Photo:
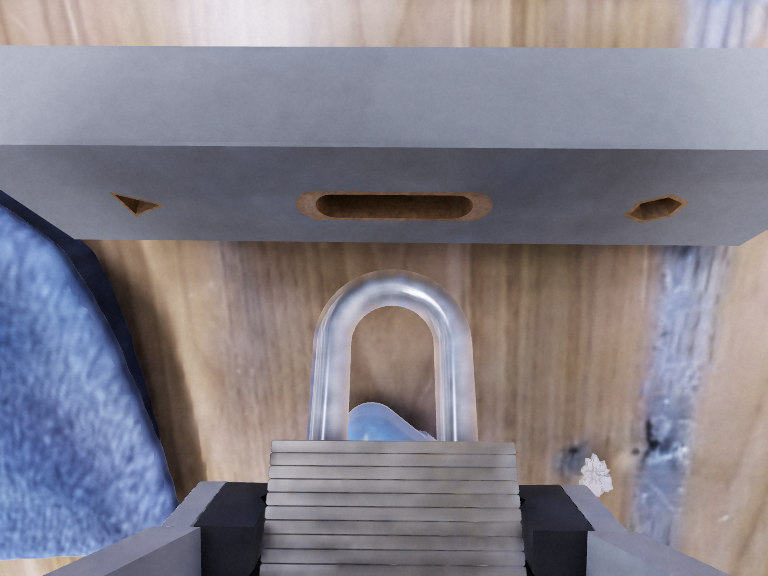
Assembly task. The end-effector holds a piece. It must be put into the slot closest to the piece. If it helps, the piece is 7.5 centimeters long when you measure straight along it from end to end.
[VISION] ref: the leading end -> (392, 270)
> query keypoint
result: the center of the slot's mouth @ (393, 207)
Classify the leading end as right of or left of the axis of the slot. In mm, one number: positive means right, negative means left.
-0.2
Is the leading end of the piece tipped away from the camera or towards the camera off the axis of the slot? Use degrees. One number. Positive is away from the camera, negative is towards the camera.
1
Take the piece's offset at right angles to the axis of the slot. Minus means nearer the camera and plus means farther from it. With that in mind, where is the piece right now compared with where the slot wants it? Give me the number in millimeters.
+2.9 mm
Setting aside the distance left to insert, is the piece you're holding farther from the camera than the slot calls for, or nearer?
Farther
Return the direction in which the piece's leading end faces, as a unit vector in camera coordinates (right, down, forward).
[0.01, -0.94, 0.35]
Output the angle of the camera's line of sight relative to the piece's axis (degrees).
67
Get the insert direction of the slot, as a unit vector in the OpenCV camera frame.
[0.02, -0.94, 0.34]
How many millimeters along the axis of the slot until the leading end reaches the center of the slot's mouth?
14.4 mm
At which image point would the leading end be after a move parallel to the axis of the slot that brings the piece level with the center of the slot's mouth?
(393, 213)
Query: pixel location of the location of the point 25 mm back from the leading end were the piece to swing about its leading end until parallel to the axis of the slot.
(391, 384)
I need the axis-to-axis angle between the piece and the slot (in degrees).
1
